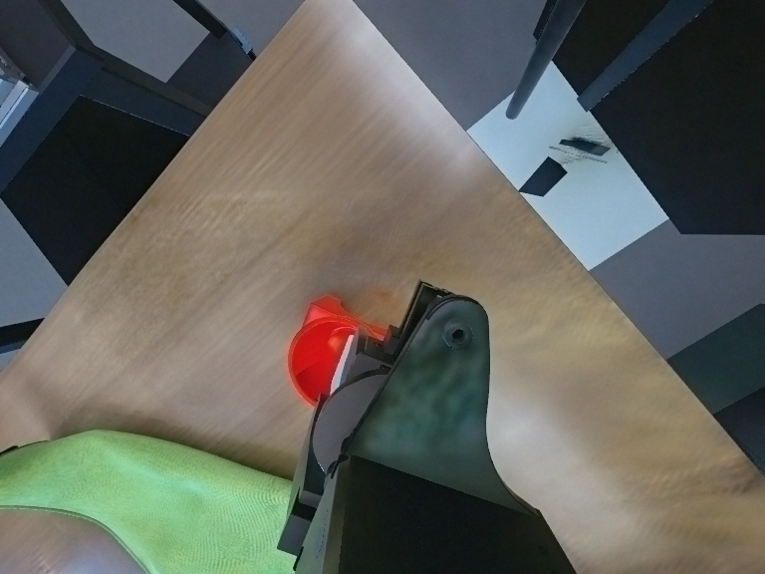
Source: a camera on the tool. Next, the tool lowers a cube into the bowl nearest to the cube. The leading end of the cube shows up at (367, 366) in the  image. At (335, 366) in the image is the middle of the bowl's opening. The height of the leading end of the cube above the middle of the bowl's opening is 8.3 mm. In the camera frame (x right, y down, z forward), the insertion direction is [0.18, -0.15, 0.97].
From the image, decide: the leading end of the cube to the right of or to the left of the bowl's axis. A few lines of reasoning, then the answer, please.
Leading end at (367, 366), bowl at (335, 366)
Gap along the axis ≈ 8.3 mm
Pushed straight in, it lands at (371, 359)
Its miss has a component of 36.1 px to the right
Scale that way ≈ 2.14 px/mm
Offset = 36.1 / 2.14 = 16.9 mm
Final answer: Right
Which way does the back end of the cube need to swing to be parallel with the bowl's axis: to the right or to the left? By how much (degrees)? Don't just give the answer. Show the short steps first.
Leading end at (367, 366)
10 mm back along its center line: (368, 377)
If it were straight, that would be at (361, 376)
The difference has a component of 6.7 px to the right
At about 2.46 px/mm, that's 6.7 / 2.46 = 2.7 mm
Its back end leans asin(2.7 / 10) = 16° that way, so its leading end points to the left
Final answer: Left, 16 degrees
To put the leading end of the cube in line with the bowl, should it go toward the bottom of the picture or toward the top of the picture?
Down
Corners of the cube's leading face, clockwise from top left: (349, 333), (402, 351), (383, 398), (331, 382)
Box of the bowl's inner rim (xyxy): [292, 322, 380, 410]
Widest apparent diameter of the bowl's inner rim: 92 px
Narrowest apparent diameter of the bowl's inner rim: 84 px
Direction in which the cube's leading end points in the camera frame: [-0.09, -0.19, 0.98]
